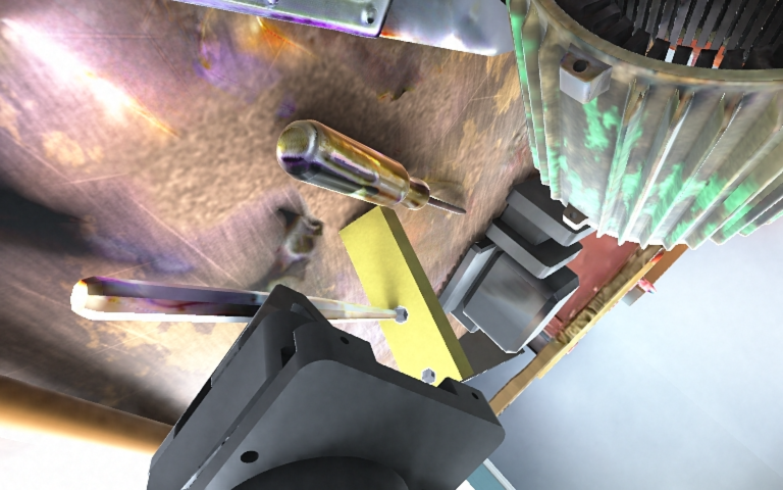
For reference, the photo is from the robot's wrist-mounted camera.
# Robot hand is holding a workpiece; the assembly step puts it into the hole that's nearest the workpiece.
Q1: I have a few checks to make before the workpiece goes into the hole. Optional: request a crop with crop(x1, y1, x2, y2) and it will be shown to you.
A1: crop(340, 260, 450, 370)
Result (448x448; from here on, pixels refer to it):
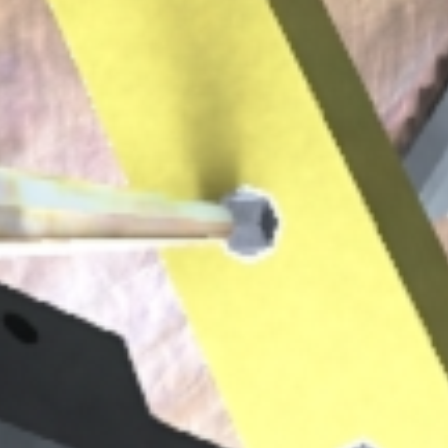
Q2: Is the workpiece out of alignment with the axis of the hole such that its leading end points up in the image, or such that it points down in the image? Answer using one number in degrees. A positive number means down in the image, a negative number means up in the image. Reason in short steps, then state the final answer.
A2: Leading end at (217,224)
50 mm back along its center line: (11,211)
If it were straight, that would be at (47,236)
The difference has a component of 27.6 px up in the image
At about 8.08 px/mm, that's 27.6 / 8.08 = 3.4 mm
Its tail end leans asin(3.4 / 50) = 4° that way, so its leading end points down in the image
=> 4
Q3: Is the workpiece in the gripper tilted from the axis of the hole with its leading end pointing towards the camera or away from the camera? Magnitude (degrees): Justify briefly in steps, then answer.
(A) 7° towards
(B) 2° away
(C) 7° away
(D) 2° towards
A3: If it were straight, the workpiece would be seen about 25° from end-on
It's seen about 32° from end-on
Its tail end leans 32 - 25 = 7° away from the camera, so its leading end points towards the camera
=> A
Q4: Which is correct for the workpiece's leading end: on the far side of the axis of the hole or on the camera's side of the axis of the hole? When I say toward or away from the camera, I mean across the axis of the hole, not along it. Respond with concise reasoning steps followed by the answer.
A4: Leading end at (217,224), hole at (248,224)
Gap along the axis ≈ 0.6 mm
Pushed straight in, it lands at (219,223)
Its miss has a component of 28.3 px away from the camera
Scale that way ≈ 6.11 px/mm
Offset = 28.3 / 6.11 = 4.6 mm
=> far side
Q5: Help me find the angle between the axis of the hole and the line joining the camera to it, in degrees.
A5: 25°
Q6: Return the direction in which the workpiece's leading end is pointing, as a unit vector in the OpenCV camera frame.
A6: [0.53, 0.16, 0.84]
